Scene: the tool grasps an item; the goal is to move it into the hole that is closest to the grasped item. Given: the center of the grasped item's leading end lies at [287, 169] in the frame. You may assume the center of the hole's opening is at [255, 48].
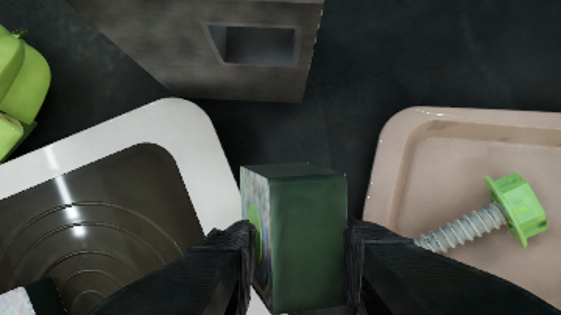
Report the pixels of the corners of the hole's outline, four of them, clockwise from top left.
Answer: [205, 25], [296, 28], [293, 65], [223, 62]
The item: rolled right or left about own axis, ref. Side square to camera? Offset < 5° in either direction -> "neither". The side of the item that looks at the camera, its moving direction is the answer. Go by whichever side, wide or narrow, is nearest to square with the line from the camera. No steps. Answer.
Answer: right
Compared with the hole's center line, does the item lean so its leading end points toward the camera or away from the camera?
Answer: toward
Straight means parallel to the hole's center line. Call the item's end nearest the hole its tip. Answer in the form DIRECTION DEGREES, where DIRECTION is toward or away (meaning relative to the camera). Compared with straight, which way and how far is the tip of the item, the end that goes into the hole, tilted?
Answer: toward 9
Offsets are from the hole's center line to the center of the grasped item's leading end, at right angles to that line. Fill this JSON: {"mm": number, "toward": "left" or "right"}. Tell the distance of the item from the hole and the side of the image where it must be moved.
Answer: {"mm": 11.6, "toward": "left"}
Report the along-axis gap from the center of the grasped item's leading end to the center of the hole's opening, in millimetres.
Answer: 35.4
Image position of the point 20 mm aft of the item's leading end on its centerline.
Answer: [289, 234]
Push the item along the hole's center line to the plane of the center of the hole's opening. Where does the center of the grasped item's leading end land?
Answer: [294, 50]
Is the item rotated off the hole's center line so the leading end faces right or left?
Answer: left
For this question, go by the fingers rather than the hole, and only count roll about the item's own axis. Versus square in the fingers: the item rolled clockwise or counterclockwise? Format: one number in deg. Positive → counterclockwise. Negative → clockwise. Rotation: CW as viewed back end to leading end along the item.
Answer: -15
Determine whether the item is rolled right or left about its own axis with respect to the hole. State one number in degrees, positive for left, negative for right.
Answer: -16
